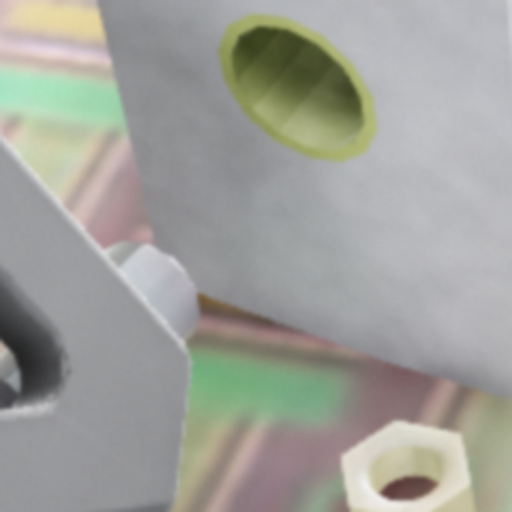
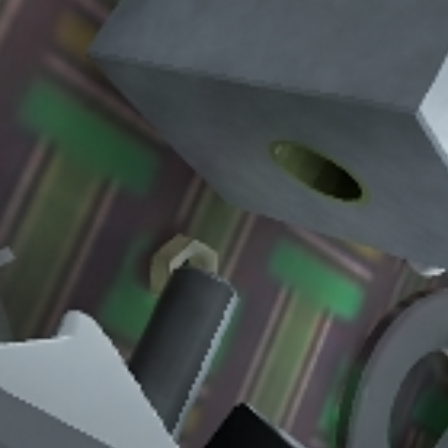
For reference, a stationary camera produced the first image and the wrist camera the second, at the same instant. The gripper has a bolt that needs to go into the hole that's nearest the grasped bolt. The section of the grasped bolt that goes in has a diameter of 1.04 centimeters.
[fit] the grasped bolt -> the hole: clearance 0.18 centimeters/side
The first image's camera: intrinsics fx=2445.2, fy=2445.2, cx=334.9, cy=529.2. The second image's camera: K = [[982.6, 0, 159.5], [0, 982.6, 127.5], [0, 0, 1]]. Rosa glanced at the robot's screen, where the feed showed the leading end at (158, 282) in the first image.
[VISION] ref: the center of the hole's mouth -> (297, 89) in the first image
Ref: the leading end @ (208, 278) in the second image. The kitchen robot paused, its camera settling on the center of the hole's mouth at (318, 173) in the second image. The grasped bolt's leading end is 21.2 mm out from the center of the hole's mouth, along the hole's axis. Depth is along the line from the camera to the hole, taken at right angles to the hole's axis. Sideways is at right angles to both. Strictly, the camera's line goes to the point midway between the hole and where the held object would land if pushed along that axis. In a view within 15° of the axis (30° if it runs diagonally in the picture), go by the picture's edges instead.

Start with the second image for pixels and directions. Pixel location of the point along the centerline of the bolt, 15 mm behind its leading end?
(163, 376)
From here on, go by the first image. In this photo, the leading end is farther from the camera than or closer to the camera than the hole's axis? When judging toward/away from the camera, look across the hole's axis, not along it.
farther
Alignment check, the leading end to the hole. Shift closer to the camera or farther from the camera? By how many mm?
closer, 6 mm
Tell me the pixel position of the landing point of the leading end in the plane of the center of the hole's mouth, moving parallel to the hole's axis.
(283, 131)
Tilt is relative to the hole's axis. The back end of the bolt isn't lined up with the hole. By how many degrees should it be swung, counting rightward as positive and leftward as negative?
+4°
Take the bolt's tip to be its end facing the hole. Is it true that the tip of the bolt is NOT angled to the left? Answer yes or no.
yes
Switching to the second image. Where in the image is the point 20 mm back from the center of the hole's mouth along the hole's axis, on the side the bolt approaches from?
(251, 291)
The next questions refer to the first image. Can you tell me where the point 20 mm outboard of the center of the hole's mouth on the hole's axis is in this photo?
(176, 233)
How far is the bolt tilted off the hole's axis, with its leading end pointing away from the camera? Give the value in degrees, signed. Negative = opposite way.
6
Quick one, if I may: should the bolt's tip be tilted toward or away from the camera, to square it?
Toward
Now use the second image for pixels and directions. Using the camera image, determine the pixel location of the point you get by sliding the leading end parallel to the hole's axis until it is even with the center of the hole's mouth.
(279, 156)
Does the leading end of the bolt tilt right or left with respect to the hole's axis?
left
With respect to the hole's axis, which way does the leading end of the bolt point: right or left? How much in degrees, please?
left, 6°
